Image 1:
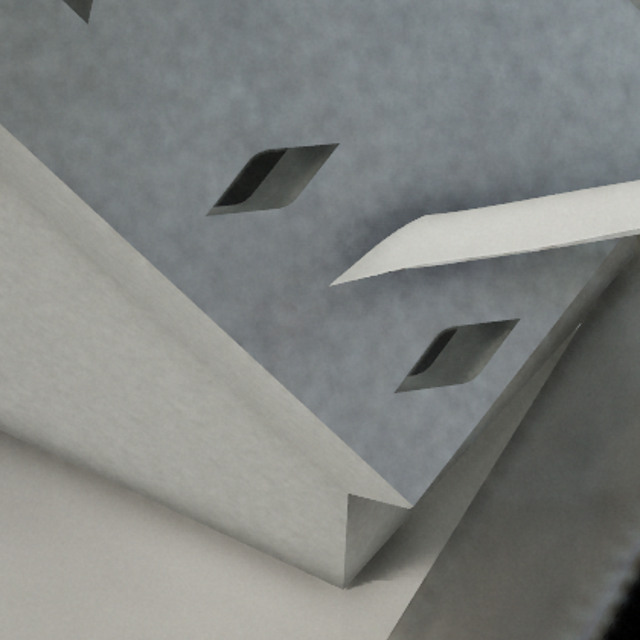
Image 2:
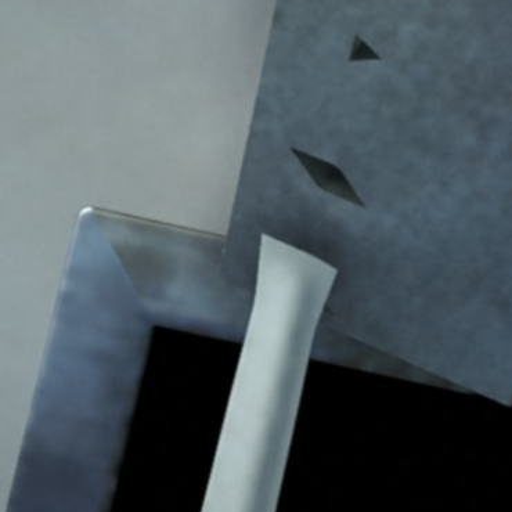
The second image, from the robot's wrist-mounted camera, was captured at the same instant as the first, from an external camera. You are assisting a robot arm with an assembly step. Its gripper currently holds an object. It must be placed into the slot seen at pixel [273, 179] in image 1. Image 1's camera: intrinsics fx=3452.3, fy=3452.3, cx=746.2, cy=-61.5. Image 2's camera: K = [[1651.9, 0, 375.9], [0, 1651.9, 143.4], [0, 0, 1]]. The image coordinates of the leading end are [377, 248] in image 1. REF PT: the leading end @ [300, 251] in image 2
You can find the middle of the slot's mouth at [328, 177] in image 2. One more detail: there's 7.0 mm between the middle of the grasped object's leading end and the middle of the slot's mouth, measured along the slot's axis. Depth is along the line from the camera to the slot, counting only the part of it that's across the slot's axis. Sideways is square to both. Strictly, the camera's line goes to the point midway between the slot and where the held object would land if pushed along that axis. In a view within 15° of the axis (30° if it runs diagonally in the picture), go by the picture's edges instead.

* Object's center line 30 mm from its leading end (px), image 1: [581, 213]
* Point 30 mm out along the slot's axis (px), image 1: [409, 187]
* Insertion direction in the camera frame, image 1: [-0.51, 0.04, 0.86]
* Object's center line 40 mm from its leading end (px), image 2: [247, 477]
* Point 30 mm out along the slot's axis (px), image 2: [245, 312]
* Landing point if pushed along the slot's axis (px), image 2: [318, 221]
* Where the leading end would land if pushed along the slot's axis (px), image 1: [346, 244]
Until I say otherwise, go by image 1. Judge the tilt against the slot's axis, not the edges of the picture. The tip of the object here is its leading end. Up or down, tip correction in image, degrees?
Up 9°
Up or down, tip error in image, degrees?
Down 9°
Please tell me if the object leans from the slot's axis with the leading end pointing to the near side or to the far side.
Near side
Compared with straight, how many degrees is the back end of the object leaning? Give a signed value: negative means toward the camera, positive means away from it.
+11°
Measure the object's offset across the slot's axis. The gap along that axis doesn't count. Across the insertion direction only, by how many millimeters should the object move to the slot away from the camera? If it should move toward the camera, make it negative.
-7.9 mm
